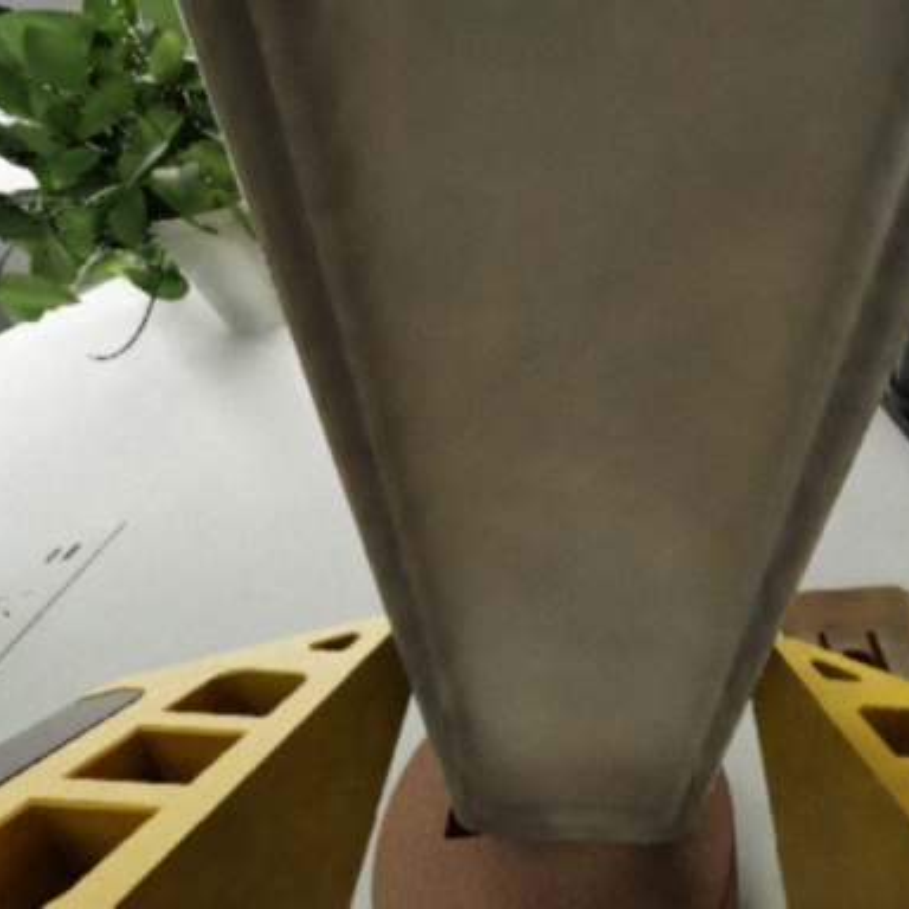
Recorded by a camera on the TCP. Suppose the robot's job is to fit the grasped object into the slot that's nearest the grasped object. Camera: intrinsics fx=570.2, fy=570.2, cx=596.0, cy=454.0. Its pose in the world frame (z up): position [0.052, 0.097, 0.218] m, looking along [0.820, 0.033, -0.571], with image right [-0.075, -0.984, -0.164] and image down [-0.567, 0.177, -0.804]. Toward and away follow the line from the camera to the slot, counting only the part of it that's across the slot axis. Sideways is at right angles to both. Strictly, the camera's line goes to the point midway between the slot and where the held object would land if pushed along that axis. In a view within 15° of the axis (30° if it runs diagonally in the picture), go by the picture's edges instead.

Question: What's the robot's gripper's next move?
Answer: Swing the grasped object's upper end 8 deg to the left and 10 deg further from the camera, pivoting on its bottom. Turn it 3 deg anticlockwise, as seen from its upper end. Shift the grasped object 4.3 mm to the left and 8.6 mm further from the camera. Then slide it straight in.
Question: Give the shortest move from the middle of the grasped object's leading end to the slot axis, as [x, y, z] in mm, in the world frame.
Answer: [6.2, 7.4, 0.0]
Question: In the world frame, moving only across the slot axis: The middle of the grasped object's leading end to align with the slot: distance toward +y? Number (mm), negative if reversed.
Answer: 7.4
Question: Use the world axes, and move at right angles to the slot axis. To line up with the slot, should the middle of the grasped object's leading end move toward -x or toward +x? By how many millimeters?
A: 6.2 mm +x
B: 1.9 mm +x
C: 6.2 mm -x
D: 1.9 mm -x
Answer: A
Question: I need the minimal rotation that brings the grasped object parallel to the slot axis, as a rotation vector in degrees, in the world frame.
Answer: [-11, 6, 0]
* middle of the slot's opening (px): (550,810)
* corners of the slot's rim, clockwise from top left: (450,802), (654,782), (658,819), (443,839)
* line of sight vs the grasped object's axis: 17 deg
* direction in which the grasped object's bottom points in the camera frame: [-0.04, 0.76, 0.65]
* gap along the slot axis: 4.8 mm
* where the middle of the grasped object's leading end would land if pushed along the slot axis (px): (579,832)
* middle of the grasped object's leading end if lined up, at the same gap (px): (546,802)
